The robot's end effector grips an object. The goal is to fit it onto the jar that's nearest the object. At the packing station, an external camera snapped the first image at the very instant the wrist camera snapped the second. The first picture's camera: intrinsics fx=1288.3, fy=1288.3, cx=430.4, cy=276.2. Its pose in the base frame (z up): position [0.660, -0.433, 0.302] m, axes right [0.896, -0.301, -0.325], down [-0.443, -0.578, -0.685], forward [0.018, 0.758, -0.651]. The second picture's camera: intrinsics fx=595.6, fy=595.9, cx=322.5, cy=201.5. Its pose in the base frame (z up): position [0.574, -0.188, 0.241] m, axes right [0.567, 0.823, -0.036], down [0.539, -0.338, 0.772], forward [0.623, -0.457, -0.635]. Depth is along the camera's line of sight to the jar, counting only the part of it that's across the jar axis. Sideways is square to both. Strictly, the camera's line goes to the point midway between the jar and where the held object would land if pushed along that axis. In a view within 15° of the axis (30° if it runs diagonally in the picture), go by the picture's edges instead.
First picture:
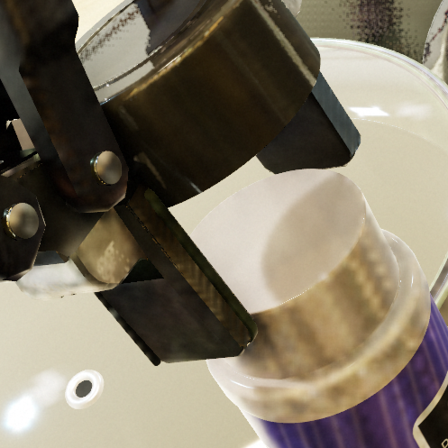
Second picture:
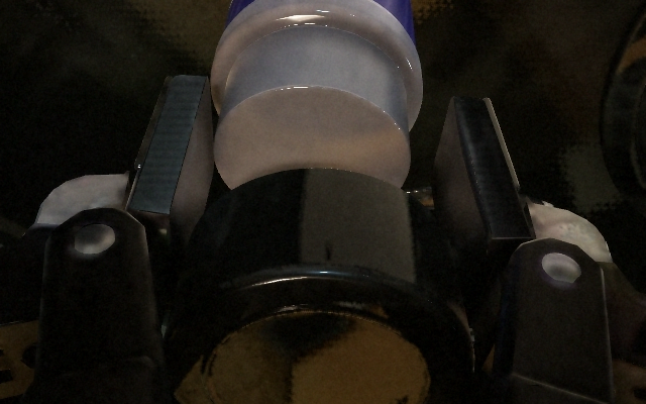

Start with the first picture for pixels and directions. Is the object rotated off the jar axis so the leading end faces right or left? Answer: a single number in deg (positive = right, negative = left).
+8.4

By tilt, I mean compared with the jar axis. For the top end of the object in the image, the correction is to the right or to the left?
right

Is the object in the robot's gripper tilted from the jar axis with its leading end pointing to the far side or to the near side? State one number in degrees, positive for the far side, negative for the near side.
-8.8

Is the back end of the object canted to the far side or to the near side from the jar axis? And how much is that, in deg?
far side, 8.8°

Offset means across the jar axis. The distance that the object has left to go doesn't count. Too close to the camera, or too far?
Too far.

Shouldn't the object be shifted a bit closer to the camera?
Yes
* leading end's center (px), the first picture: (214, 124)
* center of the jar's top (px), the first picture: (268, 237)
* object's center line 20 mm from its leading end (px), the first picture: (142, 34)
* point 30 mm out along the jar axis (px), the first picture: (196, 112)
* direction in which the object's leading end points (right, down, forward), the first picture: [0.50, 0.68, 0.54]
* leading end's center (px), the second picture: (319, 275)
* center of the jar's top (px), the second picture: (311, 164)
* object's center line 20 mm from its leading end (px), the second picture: (317, 378)
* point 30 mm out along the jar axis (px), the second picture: (302, 300)
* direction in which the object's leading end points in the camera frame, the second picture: [0.01, -0.62, 0.78]
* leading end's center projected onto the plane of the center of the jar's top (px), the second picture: (324, 164)
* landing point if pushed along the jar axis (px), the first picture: (273, 227)

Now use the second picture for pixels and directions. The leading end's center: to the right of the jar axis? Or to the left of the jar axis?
right

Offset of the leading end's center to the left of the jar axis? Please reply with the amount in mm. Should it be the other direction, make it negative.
-2.6
